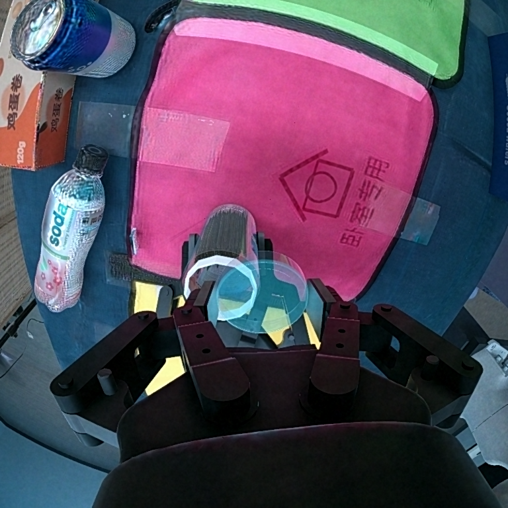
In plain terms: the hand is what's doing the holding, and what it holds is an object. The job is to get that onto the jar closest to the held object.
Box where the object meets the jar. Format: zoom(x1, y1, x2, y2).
zoom(140, 150, 390, 400)
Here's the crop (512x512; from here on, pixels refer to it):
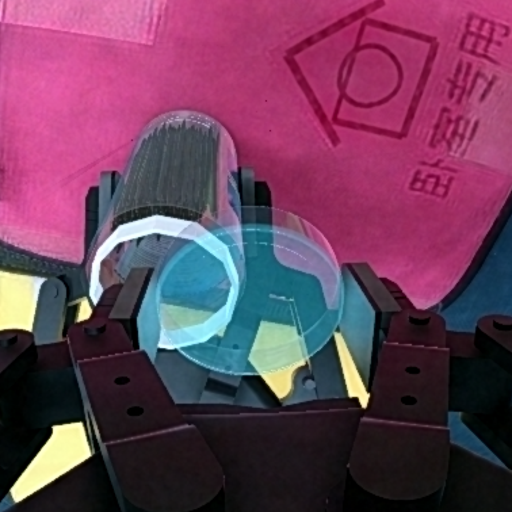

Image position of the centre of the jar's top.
x=162, y=294

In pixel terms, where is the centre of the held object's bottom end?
x=249, y=285

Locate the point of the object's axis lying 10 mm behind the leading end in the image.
x=250, y=305

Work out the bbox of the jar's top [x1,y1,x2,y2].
[89, 229, 237, 349]

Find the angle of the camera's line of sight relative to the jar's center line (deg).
37.5

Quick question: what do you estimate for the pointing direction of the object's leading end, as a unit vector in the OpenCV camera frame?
[-0.02, -0.48, 0.88]

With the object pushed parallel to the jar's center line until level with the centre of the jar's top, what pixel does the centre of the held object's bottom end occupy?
x=248, y=274

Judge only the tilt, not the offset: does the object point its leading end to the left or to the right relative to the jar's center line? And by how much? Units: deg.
0.3° left

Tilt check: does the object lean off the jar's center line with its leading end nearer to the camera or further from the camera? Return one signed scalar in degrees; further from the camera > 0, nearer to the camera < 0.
-0.3

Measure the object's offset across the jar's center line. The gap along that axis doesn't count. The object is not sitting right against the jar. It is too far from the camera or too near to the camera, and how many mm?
Too near to the camera, by 10 mm.

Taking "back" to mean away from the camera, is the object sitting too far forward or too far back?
too far forward

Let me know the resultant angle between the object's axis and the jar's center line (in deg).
0.4
